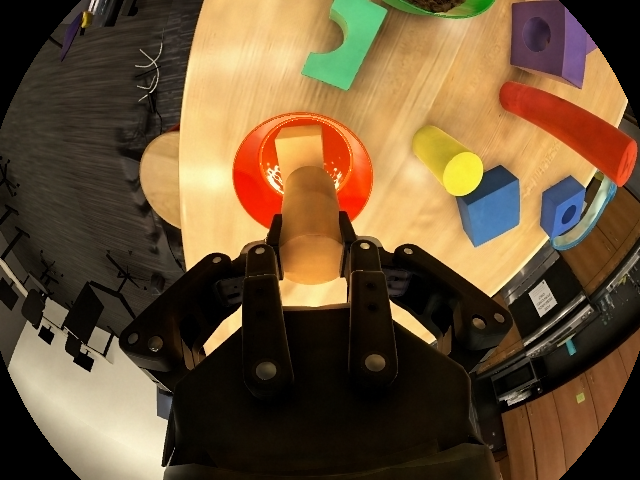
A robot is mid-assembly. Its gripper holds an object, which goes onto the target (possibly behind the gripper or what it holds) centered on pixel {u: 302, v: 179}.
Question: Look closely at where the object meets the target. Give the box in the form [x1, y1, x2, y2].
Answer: [210, 100, 450, 340]
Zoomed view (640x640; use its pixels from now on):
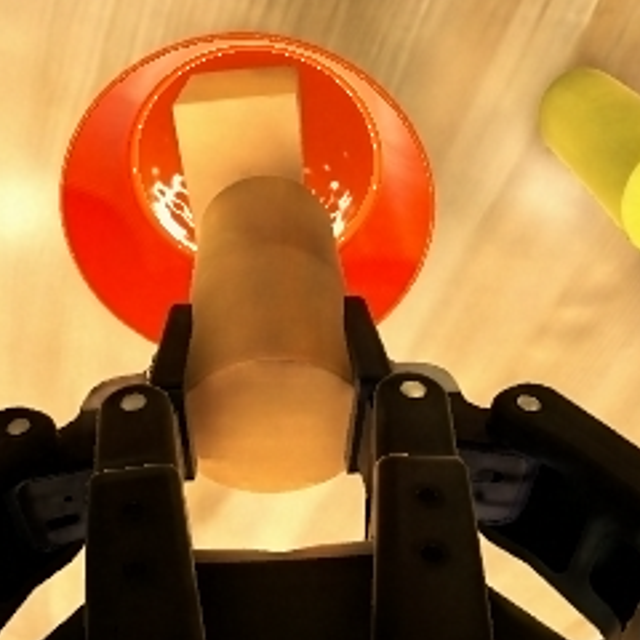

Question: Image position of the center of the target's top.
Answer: (247, 211)

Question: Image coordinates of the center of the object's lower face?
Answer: (266, 235)

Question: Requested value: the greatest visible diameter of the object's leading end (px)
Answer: 133

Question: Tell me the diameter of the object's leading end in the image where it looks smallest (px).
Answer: 115

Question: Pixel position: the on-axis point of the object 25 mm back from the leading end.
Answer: (268, 283)

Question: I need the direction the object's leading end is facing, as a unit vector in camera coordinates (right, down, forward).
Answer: [-0.06, -0.66, 0.75]

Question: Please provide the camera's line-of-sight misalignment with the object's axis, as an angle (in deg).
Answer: 28.9

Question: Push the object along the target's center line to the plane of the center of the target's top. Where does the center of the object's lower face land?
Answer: (270, 199)

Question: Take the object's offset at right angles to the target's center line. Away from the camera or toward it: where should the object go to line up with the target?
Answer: Away from it

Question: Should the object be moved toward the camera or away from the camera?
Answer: away from the camera

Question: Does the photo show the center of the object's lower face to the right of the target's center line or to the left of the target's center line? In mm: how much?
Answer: 7 mm right

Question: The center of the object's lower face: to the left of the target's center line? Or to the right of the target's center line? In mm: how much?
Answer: 7 mm right

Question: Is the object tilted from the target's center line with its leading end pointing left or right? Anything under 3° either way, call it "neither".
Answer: left

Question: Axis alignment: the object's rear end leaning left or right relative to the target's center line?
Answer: right
